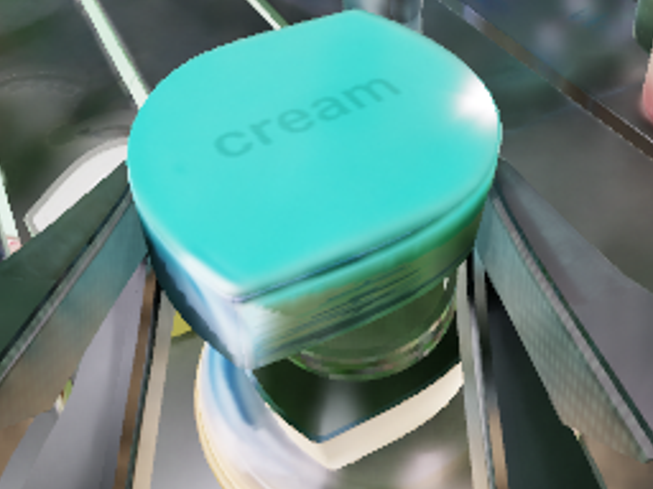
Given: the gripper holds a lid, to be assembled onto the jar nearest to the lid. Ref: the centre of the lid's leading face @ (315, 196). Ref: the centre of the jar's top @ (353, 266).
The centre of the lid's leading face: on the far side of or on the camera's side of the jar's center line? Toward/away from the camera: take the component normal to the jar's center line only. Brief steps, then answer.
Lower end at (315, 196), jar at (353, 266)
Gap along the axis ≈ 24.6 mm
Pushed straight on, it lands at (331, 282)
Its miss has a component of 13.0 px towards the camera
Scale that way ≈ 4.87 px/mm
Offset = 13.0 / 4.87 = 2.7 mm
So: camera's side
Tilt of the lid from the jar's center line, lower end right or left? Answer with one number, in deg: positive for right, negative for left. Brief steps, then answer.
Lower end at (315, 196)
10 mm back along its center line: (314, 143)
If it were straight, that would be at (307, 150)
The difference has a component of 7.8 px right
At about 7.47 px/mm, that's 7.8 / 7.47 = 1.0 mm
Its tail end leans asin(1.0 / 10) = 6° that way, so its lower end points left
So: -6
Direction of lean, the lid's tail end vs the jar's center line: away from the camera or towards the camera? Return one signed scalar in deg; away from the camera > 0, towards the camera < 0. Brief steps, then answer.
Lower end at (315, 196)
10 mm back along its center line: (314, 143)
If it were straight, that would be at (307, 150)
The difference has a component of 6.6 px away from the camera
At about 5.48 px/mm, that's 6.6 / 5.48 = 1.2 mm
Its tail end leans asin(1.2 / 10) = 7° that way, so its lower end points towards the camera
So: 7
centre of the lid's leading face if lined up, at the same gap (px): (341, 178)
